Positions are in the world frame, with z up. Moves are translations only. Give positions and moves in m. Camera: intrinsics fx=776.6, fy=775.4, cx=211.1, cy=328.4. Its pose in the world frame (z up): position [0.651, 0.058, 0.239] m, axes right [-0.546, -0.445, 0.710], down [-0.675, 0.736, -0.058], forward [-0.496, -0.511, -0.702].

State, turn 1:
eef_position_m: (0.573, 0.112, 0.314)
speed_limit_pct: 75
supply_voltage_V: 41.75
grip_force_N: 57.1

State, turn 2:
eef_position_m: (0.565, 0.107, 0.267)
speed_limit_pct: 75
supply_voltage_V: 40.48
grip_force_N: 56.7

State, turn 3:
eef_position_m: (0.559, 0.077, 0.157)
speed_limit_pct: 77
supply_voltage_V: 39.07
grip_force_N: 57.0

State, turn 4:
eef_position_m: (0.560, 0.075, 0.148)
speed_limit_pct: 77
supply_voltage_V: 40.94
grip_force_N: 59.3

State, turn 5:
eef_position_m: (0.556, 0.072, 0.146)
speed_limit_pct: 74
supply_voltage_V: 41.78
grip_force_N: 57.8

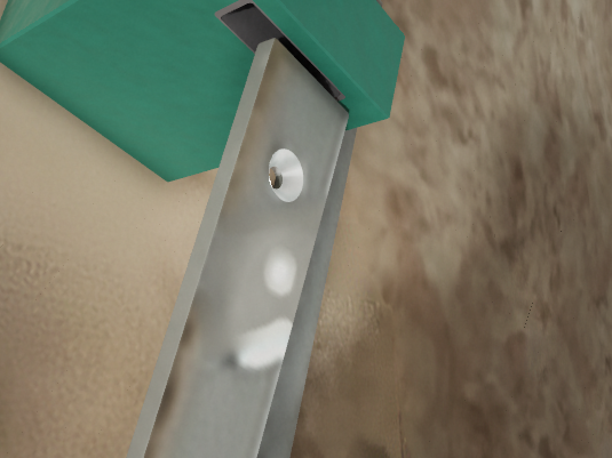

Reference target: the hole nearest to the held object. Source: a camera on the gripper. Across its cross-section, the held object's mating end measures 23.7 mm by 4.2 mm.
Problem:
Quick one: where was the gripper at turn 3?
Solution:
(0.559, 0.077, 0.157)
